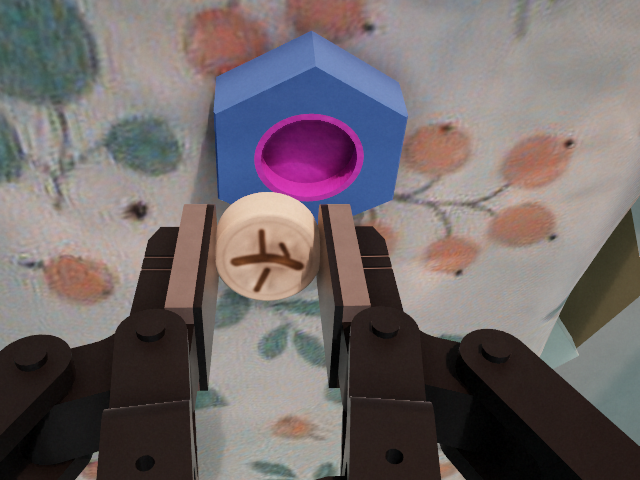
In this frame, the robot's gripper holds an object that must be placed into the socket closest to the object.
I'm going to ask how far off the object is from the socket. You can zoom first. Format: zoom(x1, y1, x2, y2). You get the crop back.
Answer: zoom(110, 60, 380, 330)
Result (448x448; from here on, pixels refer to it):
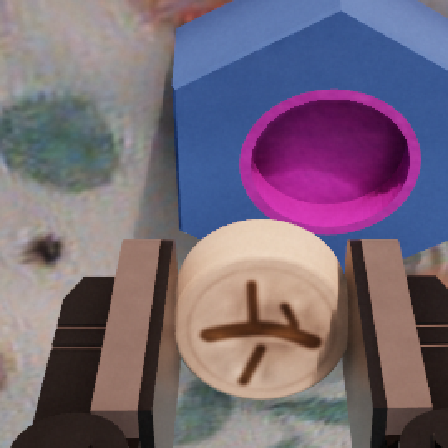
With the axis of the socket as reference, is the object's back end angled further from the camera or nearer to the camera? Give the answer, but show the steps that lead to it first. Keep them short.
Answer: If it were straight, the object would be seen about 44° from end-on
It's seen about 32° from end-on
Its back end leans 44 - 32 = 12° nearer to the camera, so its leading end points further from the camera
=> Nearer
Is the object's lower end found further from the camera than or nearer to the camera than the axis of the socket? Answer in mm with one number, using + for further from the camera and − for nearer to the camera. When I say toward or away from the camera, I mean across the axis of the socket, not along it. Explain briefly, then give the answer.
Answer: Leading end at (261, 291), socket at (330, 165)
Gap along the axis ≈ 31.5 mm
Pushed straight in, it lands at (259, 158)
Its miss has a component of 10.6 px nearer to the camera
Scale that way ≈ 4.88 px/mm
Offset = 10.6 / 4.88 = 2.2 mm
=> -2.2
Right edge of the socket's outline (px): (409, 162)
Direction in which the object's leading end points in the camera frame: [-0.07, -0.54, 0.84]
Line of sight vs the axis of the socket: 38°
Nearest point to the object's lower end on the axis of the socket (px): (342, 298)
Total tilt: 12°
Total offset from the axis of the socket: 11.7 mm
